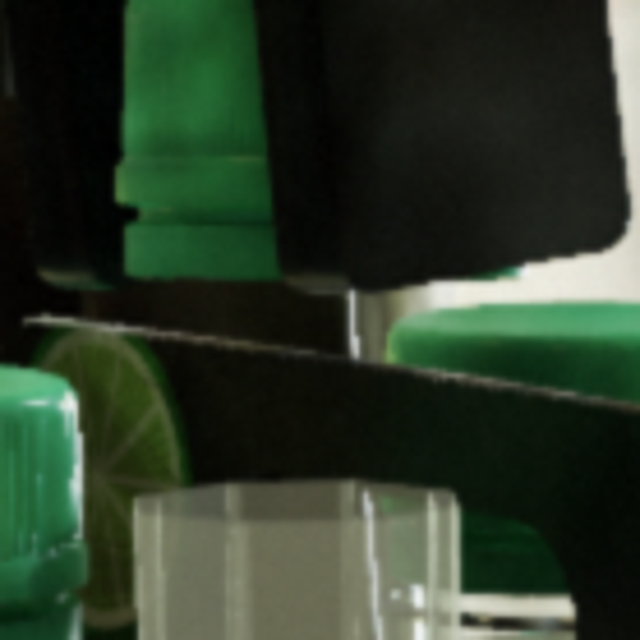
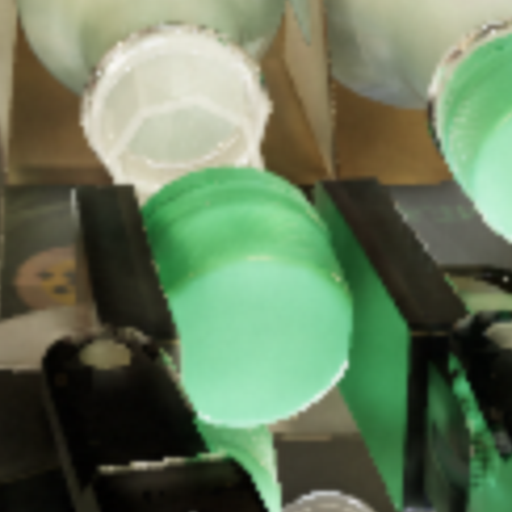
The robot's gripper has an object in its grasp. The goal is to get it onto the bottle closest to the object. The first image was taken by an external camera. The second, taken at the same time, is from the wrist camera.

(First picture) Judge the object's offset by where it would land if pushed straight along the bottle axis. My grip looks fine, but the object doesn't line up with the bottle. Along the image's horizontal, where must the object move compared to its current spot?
To the left of it.
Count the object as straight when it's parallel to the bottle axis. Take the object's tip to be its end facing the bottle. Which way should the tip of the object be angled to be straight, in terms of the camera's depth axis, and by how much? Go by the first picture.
Away from the camera, 5.2°
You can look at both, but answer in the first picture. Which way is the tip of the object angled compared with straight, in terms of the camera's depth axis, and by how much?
Toward the camera, 5.2°
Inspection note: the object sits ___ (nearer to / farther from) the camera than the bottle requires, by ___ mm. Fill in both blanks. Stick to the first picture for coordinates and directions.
Farther from, 5.2 mm
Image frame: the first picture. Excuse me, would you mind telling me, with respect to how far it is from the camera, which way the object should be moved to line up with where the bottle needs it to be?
Nearer the camera
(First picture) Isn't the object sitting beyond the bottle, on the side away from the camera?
Yes
